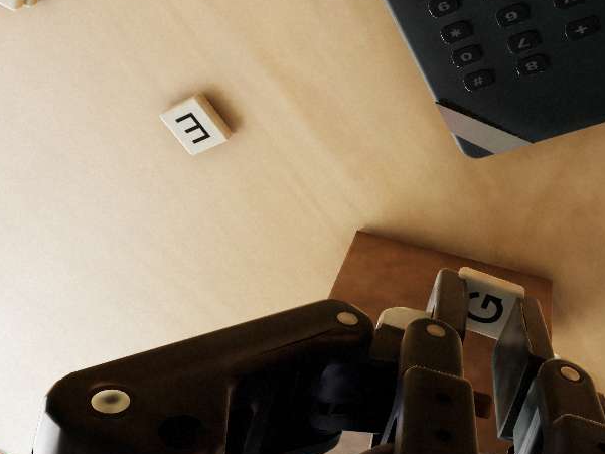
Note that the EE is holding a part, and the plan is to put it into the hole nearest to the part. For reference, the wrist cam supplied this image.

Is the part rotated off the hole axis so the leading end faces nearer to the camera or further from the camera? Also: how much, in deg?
6° nearer

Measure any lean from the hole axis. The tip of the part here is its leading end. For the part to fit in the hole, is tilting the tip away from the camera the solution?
Yes

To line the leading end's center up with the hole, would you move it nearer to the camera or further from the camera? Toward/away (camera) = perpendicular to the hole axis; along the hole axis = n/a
nearer

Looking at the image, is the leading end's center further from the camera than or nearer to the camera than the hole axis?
further

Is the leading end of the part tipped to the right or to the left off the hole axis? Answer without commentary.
left

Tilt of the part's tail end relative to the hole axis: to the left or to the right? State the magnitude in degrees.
5° right

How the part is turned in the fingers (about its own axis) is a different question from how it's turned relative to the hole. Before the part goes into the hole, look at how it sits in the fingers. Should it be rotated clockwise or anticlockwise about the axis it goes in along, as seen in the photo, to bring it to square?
It should be rotated anticlockwise.

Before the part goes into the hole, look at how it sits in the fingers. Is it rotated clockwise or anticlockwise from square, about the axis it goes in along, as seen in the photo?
It's rotated clockwise from square.

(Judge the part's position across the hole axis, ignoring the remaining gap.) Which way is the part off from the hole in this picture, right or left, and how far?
Left, 1.7 mm

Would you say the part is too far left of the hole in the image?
Yes
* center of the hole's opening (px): [455, 397]
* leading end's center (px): [472, 327]
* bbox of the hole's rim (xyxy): [415, 376, 493, 419]
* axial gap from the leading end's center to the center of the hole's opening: 25.4 mm
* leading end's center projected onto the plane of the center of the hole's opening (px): [454, 380]
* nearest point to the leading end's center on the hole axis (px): [472, 344]
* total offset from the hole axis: 5.9 mm
